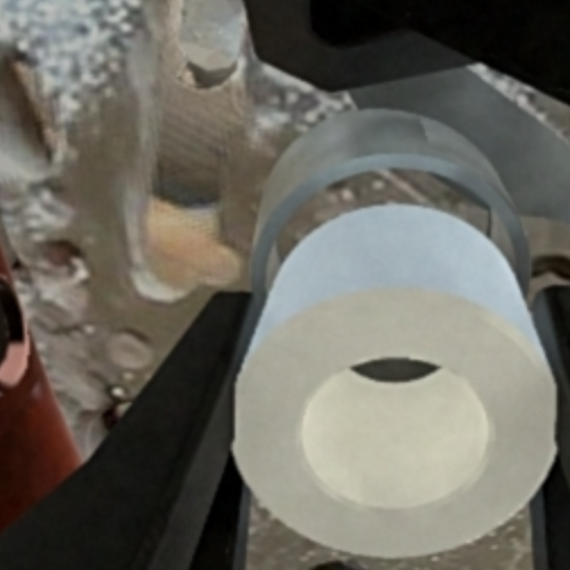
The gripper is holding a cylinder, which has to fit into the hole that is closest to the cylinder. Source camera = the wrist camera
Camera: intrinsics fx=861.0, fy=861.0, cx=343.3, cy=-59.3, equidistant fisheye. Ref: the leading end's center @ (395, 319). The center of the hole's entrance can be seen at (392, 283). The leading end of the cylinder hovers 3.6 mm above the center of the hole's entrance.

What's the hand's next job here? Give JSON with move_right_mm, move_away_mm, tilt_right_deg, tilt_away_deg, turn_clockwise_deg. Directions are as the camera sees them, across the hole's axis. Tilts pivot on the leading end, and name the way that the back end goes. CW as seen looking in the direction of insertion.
{"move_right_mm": 0.3, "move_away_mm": -3.7, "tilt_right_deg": 3, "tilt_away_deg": 7, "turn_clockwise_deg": 0}
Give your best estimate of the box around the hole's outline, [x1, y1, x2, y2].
[266, 167, 515, 384]
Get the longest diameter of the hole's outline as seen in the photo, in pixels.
251
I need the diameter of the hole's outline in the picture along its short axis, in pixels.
215
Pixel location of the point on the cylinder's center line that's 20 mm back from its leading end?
(395, 386)
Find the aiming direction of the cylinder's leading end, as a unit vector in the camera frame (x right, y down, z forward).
[0.06, 0.02, 1.00]
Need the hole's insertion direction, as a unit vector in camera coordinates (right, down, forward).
[-0.02, -0.09, 1.00]
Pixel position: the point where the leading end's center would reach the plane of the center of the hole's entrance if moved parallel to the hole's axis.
(393, 306)
